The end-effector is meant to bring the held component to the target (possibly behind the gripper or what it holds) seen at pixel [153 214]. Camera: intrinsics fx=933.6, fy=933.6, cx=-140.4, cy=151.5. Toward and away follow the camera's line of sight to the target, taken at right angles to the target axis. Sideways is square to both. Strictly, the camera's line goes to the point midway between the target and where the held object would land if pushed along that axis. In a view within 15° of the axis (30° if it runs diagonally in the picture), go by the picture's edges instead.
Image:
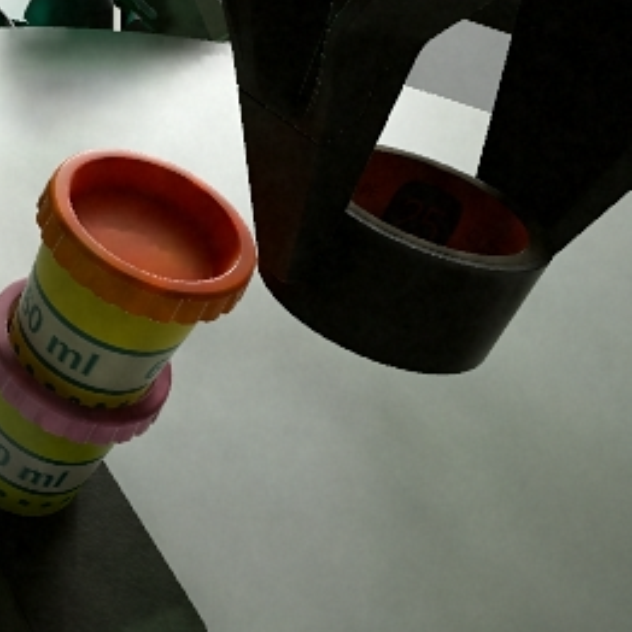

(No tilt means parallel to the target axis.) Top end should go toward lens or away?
toward

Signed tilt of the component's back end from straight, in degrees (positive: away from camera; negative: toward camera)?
+6°

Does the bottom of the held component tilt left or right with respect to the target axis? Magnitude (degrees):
right, 7°
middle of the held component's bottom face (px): x=366, y=298
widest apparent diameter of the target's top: 223 px
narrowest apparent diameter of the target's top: 123 px
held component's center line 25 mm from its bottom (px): x=421, y=199
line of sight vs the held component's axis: 62°
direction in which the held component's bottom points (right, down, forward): [-0.17, 0.86, 0.49]
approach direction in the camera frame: [-0.20, 0.76, 0.61]
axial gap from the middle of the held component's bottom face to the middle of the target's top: 8.2 mm
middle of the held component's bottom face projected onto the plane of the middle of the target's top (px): x=346, y=323
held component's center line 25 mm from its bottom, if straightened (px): x=436, y=212
